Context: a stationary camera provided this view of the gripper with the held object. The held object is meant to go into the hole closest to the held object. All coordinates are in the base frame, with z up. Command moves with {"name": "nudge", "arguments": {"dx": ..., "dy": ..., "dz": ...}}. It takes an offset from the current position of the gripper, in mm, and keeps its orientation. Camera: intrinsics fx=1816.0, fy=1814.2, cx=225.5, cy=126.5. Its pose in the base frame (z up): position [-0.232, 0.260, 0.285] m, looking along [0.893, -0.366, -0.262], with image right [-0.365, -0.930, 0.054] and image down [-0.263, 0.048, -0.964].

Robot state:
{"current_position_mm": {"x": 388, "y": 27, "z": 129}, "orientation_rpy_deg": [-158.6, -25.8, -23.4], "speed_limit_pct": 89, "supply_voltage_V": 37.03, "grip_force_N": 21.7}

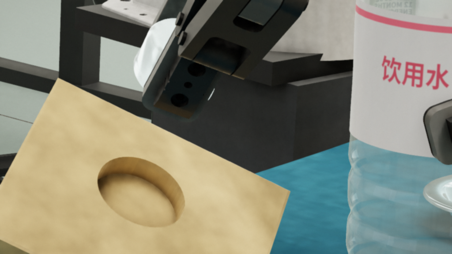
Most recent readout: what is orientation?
[-158.6, -25.8, -23.4]
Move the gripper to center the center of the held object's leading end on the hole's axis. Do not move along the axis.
{"name": "nudge", "arguments": {"dx": -1, "dy": -10, "dz": -3}}
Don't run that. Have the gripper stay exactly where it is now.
{"name": "nudge", "arguments": {"dx": 0, "dy": 0, "dz": 0}}
